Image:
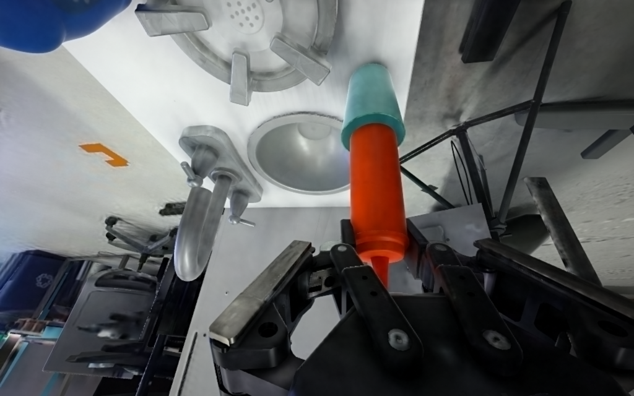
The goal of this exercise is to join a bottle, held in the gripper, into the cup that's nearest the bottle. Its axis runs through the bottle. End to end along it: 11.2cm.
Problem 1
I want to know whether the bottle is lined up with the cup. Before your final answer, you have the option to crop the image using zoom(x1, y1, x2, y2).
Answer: zoom(230, 40, 480, 290)
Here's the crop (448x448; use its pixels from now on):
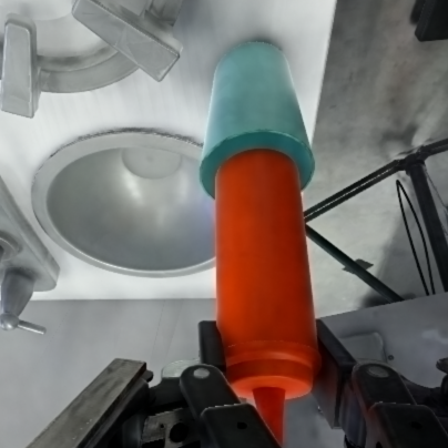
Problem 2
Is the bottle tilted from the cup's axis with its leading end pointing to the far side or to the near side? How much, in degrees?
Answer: 0°
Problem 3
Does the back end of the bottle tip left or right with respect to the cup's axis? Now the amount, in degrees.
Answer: right, 1°
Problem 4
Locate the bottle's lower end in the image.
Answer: (256, 177)
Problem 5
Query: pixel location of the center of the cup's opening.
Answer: (255, 174)
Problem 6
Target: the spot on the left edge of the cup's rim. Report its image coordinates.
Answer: (201, 180)
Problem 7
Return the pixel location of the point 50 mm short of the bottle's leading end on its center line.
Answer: (262, 277)
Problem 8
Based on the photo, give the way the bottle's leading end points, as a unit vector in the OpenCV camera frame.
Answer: [0.06, -0.87, 0.49]
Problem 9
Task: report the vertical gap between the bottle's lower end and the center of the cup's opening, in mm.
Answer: 1 mm
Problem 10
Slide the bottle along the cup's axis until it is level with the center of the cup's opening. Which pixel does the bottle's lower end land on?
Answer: (255, 175)
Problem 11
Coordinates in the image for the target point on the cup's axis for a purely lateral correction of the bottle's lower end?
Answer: (255, 177)
